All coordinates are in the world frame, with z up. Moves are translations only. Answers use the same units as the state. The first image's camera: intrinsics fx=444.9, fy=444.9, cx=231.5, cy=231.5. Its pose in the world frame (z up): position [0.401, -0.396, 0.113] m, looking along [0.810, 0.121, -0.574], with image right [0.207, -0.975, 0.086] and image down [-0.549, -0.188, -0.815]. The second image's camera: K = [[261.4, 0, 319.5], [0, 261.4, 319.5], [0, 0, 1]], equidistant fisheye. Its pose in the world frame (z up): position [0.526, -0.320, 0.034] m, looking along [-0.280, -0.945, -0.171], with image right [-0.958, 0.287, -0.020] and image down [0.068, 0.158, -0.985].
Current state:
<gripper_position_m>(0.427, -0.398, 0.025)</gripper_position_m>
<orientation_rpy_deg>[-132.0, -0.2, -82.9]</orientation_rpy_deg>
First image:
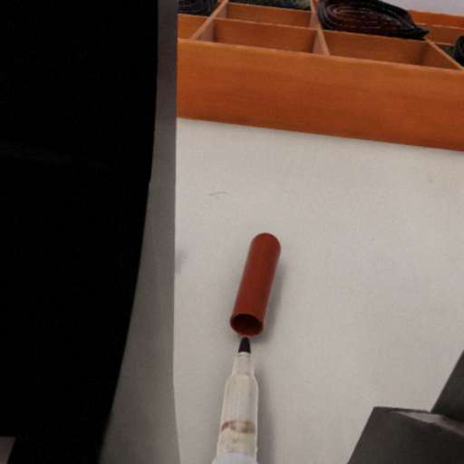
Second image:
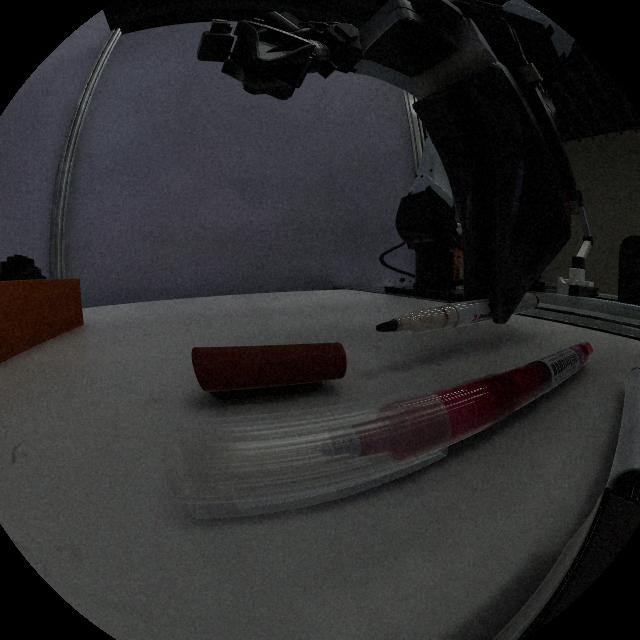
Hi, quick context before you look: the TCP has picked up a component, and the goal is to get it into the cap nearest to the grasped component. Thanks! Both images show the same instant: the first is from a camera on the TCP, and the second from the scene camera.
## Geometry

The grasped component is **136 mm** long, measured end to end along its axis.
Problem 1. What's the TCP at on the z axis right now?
0.025 m
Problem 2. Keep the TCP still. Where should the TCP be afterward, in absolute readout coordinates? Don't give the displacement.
(0.427, -0.398, 0.025)
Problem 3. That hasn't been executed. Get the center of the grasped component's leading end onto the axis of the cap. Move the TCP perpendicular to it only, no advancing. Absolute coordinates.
(0.427, -0.397, 0.016)
